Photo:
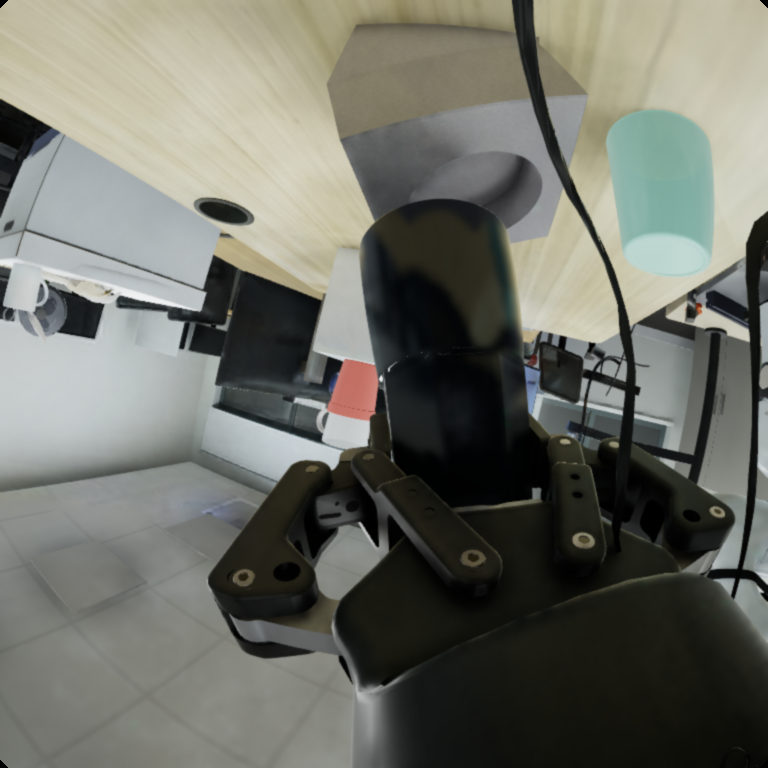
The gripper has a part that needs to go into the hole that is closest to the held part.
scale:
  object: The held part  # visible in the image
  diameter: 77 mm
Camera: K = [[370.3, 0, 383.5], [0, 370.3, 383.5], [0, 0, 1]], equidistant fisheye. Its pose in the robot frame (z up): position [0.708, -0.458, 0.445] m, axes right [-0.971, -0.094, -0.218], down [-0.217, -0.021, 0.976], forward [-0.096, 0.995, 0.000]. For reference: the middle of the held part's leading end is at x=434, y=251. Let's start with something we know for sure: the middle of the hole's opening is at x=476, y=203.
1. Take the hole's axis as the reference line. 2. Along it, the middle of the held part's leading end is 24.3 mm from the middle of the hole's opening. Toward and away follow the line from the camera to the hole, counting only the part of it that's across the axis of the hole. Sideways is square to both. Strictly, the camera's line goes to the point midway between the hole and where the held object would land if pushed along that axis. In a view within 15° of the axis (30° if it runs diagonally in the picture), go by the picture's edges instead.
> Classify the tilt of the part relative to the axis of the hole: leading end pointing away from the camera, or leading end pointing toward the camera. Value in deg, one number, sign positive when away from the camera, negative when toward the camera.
8
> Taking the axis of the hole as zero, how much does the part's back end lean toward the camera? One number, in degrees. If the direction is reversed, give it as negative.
8
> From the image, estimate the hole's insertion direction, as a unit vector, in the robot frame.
[0.38, 0.26, -0.89]
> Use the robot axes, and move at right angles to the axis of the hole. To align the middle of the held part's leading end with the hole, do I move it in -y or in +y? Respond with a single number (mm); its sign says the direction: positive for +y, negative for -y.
-7.4
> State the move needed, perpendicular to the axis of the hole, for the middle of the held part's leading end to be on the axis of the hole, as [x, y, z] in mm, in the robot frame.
[-25.9, -7.4, -13.3]
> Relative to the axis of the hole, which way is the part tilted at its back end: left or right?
Left
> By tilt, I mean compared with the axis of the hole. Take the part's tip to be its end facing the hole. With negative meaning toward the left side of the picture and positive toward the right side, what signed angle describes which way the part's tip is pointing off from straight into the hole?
+6°
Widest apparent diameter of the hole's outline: 142 px
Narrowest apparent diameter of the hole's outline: 84 px
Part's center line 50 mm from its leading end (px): x=447, y=339
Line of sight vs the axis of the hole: 54°
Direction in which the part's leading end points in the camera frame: [-0.05, -0.95, 0.32]
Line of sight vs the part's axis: 52°
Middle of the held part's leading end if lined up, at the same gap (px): x=490, y=238
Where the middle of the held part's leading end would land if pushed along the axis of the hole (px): x=422, y=216
